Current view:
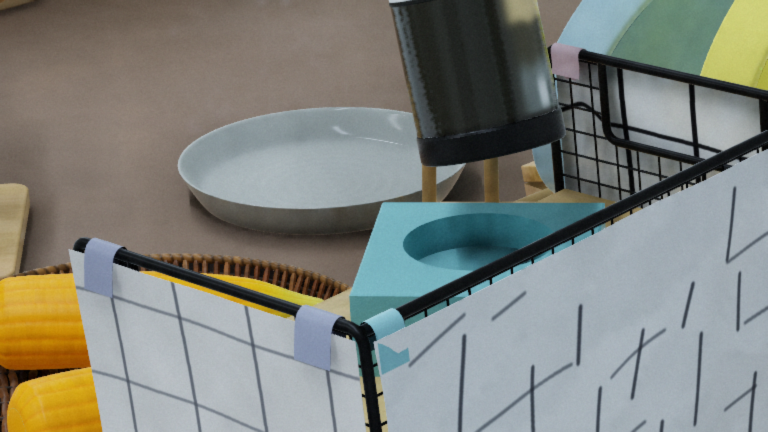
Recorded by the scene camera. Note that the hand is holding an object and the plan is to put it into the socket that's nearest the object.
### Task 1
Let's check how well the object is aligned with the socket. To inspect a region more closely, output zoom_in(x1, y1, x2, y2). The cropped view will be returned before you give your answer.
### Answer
zoom_in(320, 0, 700, 380)
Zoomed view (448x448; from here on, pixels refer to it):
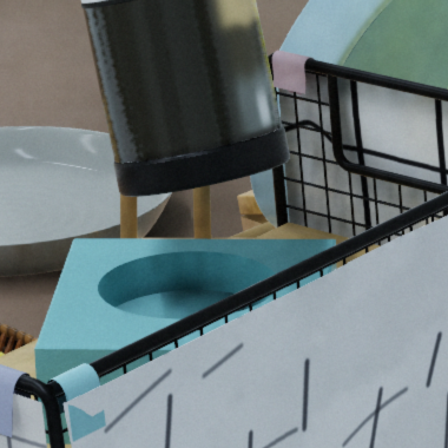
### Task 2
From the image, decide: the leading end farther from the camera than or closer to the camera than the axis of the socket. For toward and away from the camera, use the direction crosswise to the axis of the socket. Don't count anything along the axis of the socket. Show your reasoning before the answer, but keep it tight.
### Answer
Leading end at [205, 177], socket at [187, 284]
Gap along the axis ≈ 38.2 mm
Pushed straight in, it lands at [208, 278]
Its miss has a component of 5.1 px farther from the camera
Scale that way ≈ 1.05 px/mm
Offset = 5.1 / 1.05 = 4.9 mm
=> Farther
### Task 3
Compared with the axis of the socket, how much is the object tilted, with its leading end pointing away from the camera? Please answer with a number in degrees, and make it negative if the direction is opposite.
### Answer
-14
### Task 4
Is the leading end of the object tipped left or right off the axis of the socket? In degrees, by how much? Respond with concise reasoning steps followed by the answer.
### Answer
Leading end at [205, 177]
50 mm back along its center line: [176, 37]
If it were straight, that would be at [200, 41]
The difference has a component of 24.4 px left
At about 2.88 px/mm, that's 24.4 / 2.88 = 8.5 mm
Its upper end leans asin(8.5 / 50) = 10° that way, so its leading end points right
=> 10° right
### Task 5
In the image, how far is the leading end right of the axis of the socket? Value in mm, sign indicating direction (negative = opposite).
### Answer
7.5
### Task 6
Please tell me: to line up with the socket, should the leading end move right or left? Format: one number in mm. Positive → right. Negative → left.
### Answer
-7.5
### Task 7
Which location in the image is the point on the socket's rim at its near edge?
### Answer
[188, 318]
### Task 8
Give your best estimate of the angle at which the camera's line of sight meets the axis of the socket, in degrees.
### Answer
68
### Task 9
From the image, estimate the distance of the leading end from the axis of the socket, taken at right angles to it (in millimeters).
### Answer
8.9
